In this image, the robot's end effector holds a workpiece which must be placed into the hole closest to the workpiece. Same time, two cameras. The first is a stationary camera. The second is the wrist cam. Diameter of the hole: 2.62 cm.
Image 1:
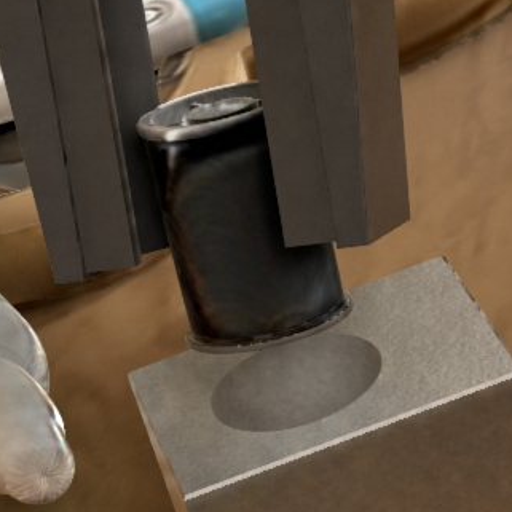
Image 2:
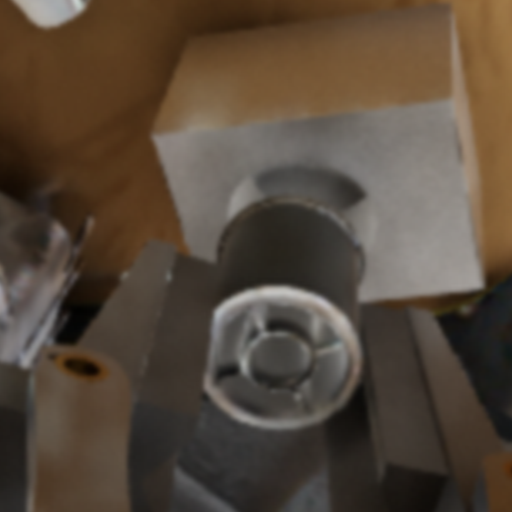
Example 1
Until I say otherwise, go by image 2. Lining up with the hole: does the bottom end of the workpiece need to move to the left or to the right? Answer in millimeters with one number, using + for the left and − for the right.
-0.8
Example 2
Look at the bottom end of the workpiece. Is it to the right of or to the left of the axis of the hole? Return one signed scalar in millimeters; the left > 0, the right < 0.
0.8
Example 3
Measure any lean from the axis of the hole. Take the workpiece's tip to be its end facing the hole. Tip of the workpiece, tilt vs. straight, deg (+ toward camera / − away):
-12°
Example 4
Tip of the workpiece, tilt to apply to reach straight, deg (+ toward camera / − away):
12°
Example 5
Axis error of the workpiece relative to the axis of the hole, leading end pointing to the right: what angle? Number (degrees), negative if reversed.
-1
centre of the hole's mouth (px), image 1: [295, 381]
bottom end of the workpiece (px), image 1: [270, 323]
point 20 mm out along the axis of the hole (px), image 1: [258, 266]
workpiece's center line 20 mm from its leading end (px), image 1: [239, 193]
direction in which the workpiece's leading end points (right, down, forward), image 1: [0.23, 0.93, 0.28]
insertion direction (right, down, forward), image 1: [0.29, 0.84, 0.47]
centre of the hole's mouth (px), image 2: [302, 221]
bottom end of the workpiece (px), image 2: [290, 261]
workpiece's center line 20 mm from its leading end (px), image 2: [283, 318]
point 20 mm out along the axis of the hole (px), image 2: [289, 293]
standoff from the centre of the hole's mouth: 10.8 mm
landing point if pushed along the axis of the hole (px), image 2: [297, 223]
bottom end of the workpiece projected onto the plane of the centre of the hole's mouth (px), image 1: [290, 384]
